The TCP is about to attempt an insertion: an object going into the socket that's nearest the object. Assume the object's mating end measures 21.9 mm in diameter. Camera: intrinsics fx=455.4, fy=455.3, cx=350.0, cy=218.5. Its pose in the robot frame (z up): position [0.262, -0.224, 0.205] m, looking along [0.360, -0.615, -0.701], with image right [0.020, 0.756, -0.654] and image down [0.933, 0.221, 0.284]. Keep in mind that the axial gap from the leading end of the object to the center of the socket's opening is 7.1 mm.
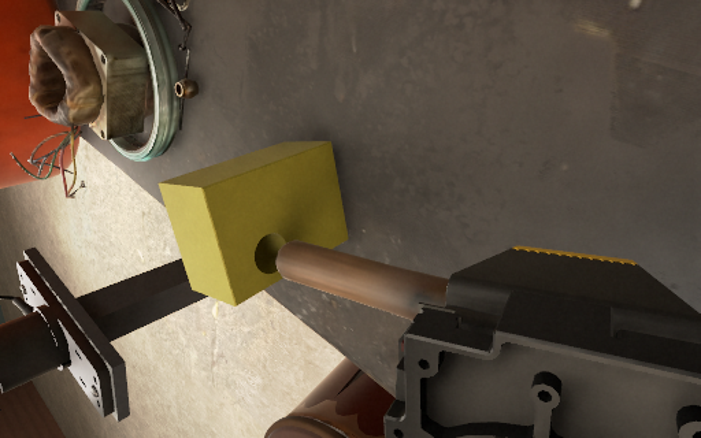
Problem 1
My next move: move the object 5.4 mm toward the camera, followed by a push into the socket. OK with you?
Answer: No. Tilt the object's tail end 2° up in the image and 5° toward the camera, pivoting on its leading end. Then make that move, and slide it straight in.

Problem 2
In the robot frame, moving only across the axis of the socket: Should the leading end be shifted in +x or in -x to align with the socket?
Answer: -x

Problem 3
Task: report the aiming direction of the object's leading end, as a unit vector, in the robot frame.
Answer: [0.05, -1.00, 0.05]

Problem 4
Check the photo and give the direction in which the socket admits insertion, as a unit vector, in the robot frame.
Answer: [0.12, -0.99, 0.00]

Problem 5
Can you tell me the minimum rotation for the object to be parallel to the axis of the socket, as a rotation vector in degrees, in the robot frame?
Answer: [3, 0, 4]
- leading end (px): (286, 258)
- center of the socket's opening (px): (271, 253)
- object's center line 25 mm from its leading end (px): (320, 268)
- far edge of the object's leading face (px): (297, 260)
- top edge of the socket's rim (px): (276, 233)
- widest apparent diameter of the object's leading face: 34 px
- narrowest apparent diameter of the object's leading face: 23 px
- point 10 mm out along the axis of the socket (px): (283, 256)
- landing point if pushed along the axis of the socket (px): (278, 256)
